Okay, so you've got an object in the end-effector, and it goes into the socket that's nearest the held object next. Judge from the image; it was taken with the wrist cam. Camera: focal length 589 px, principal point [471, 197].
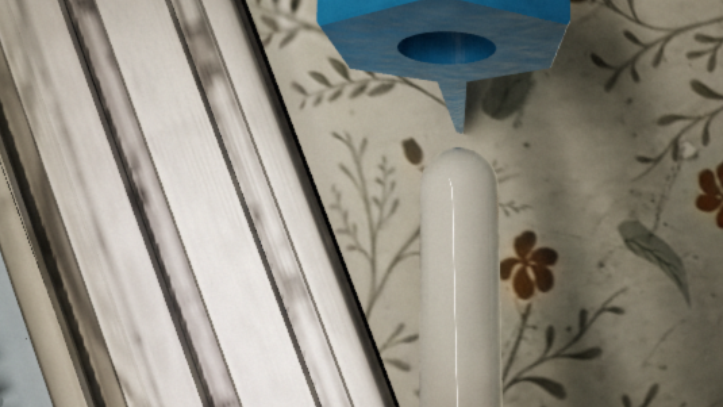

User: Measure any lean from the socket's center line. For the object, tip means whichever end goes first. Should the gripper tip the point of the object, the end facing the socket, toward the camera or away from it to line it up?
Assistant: Away from it
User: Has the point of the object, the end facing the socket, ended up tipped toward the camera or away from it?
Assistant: Toward the camera
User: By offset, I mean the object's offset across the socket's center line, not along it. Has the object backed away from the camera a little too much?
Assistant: No
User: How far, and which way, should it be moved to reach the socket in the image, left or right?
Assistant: 2.1 mm left
